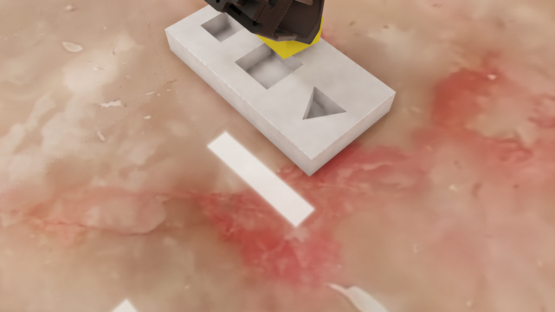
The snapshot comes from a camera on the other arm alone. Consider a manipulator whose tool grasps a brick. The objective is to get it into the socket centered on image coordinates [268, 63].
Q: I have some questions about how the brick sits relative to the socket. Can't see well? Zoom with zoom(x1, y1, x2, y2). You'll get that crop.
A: zoom(170, 0, 360, 190)
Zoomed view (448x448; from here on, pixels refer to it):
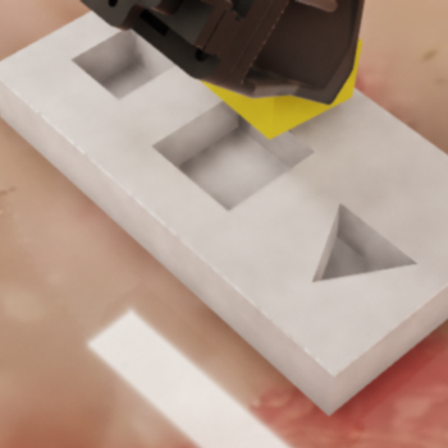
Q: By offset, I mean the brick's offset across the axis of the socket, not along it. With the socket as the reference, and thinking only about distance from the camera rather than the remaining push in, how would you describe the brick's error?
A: Further from the camera than the target
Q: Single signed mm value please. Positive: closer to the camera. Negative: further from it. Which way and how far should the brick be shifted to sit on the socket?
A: 15
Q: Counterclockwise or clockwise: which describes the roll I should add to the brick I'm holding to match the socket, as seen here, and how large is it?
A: Counterclockwise, 3°.
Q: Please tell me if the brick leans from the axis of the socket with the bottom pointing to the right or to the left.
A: left
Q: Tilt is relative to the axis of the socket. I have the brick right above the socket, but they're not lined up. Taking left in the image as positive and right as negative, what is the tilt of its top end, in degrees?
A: -4°
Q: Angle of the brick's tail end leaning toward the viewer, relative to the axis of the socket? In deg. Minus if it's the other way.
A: -4
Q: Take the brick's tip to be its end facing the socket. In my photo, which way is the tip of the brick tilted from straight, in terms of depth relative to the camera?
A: Toward the camera
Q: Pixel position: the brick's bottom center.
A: (275, 88)
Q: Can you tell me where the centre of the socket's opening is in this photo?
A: (233, 149)
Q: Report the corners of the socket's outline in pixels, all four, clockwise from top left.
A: (151, 146), (237, 91), (315, 151), (228, 211)
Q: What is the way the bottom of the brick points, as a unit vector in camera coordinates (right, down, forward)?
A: [-0.07, 0.59, 0.80]
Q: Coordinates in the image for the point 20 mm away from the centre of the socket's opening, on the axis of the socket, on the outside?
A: (232, 96)
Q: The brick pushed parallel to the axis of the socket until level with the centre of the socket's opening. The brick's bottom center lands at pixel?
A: (274, 111)
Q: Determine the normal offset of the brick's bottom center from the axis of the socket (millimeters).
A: 20
